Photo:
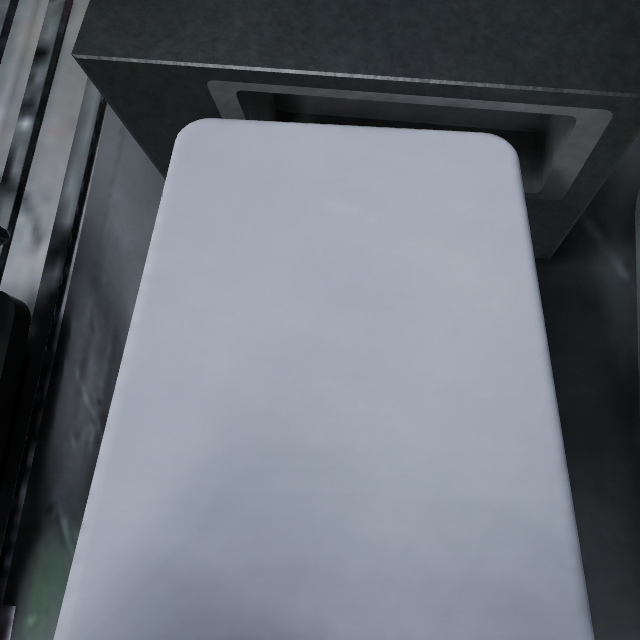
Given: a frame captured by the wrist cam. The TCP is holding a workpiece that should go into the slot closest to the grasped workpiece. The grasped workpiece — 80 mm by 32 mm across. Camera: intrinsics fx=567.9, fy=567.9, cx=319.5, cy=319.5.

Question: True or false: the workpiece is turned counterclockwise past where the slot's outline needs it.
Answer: False
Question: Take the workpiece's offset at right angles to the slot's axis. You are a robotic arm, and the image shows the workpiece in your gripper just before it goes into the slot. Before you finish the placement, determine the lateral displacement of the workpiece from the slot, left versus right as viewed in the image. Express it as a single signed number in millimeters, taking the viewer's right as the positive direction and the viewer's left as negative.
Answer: -13 mm
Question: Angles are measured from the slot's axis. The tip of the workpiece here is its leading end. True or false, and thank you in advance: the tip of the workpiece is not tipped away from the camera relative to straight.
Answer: False
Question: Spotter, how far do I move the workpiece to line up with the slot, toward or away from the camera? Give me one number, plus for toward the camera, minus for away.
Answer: -8 mm
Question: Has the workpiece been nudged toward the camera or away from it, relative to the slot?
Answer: Toward it
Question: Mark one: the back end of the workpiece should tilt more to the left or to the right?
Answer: left
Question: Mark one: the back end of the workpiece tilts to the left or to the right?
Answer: right
